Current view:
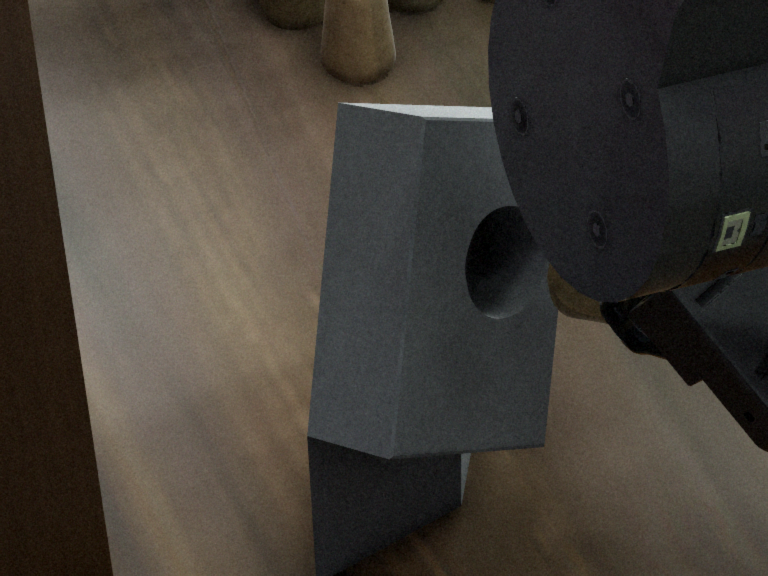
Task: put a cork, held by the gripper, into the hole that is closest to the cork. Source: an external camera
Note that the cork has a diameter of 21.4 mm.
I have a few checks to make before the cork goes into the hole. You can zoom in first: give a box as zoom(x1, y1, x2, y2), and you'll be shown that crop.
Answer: zoom(350, 130, 640, 420)
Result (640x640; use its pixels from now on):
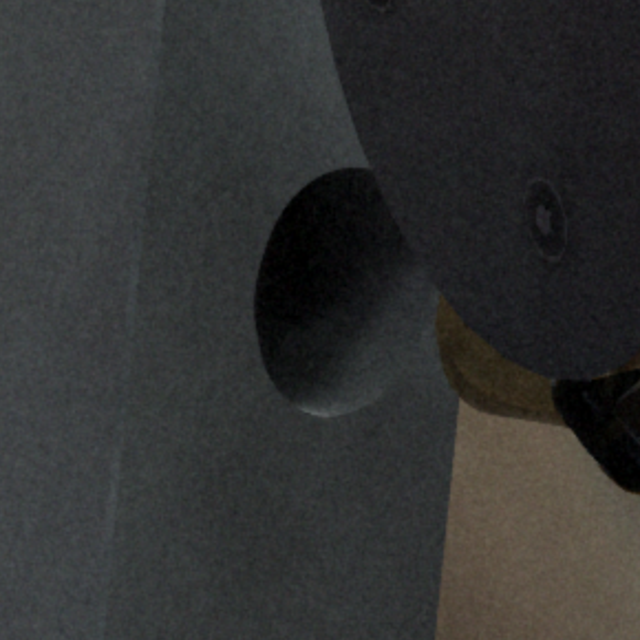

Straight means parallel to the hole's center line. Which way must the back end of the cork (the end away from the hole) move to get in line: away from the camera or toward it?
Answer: Away from the camera

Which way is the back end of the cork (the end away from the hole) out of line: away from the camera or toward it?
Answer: Toward it

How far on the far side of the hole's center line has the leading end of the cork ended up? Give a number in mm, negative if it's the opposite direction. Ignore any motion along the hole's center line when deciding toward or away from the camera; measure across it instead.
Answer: +5

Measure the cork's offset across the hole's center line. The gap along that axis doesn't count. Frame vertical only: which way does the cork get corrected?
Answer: Toward the bottom

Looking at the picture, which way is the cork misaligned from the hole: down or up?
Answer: Up
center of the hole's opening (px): [344, 290]
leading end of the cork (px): [514, 312]
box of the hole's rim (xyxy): [254, 167, 432, 415]
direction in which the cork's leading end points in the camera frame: [-0.59, -0.19, 0.78]
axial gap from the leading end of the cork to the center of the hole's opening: 19 mm
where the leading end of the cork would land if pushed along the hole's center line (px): [377, 283]
